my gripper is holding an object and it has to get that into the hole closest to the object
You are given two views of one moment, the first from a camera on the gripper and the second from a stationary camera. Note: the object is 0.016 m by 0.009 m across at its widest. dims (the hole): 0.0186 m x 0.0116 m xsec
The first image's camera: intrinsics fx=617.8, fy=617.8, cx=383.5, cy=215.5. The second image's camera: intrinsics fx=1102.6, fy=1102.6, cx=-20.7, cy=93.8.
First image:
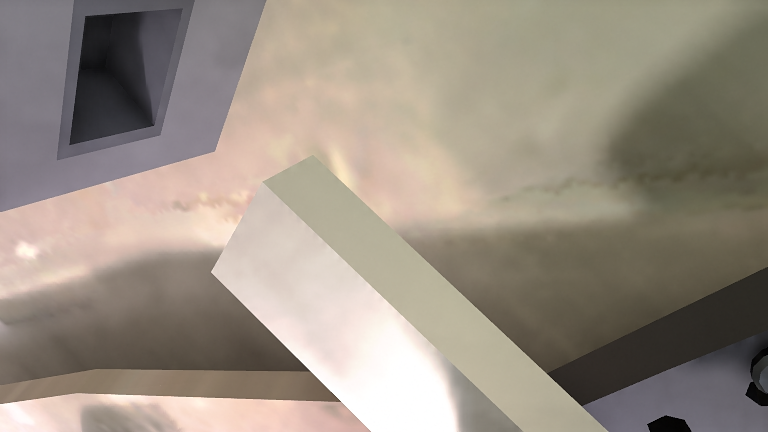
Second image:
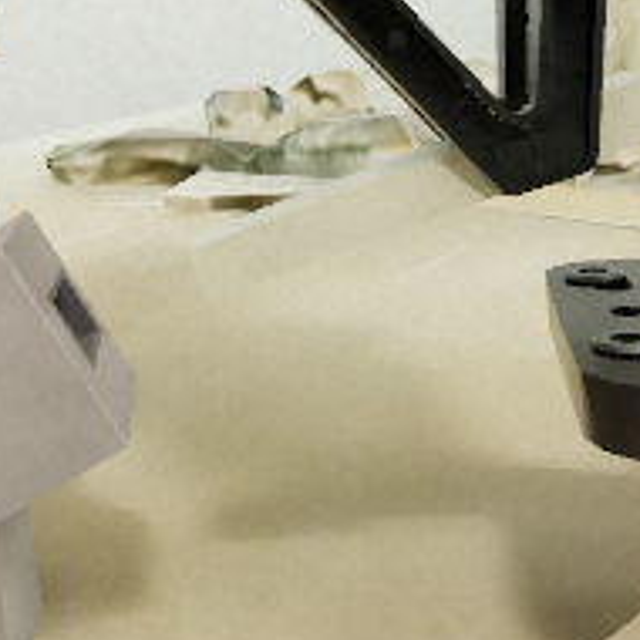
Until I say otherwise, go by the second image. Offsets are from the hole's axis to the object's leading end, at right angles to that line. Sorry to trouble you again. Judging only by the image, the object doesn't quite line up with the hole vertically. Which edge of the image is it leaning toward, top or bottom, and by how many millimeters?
Bottom, 3.8 mm

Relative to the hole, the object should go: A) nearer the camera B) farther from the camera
B

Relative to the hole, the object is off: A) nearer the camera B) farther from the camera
A

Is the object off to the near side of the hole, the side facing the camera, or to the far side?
near

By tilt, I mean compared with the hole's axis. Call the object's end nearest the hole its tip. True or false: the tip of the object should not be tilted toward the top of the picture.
True

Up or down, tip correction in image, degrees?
Down 10°
